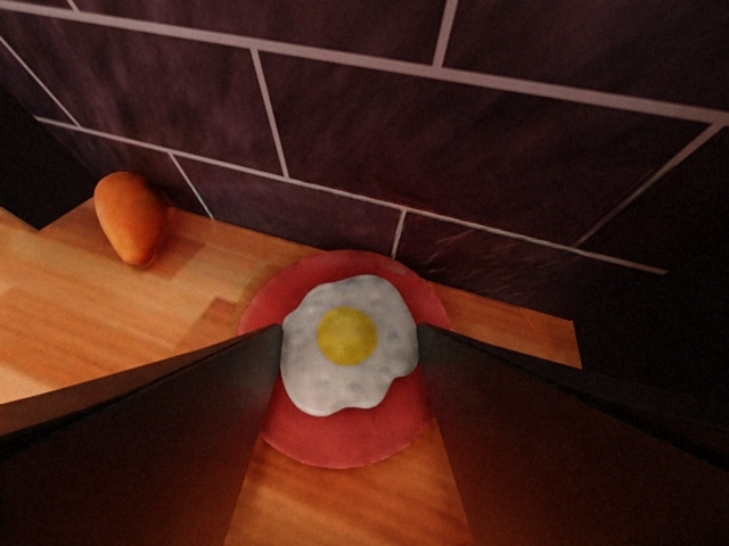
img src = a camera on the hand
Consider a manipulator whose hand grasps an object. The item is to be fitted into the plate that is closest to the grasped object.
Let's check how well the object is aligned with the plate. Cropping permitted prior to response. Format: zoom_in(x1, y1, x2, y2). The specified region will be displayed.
zoom_in(130, 126, 550, 546)
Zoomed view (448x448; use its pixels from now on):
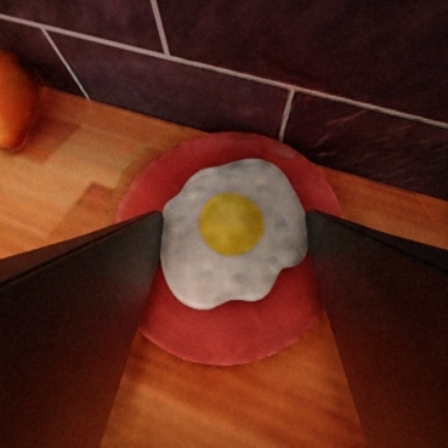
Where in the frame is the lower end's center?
(233, 225)
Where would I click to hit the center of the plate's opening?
(233, 220)
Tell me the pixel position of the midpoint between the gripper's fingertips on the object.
(233, 218)
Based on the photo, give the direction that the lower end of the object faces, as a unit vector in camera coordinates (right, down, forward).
[-0.05, 0.43, 0.90]
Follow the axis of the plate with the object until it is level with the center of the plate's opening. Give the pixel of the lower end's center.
(233, 229)
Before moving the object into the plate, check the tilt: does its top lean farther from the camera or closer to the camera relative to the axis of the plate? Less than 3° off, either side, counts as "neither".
closer
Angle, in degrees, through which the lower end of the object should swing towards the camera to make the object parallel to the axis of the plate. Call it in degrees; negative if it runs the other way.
9
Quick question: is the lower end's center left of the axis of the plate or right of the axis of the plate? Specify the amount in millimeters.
left, 0.4 mm
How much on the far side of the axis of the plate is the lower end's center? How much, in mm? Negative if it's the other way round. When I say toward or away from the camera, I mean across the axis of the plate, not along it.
-4.0
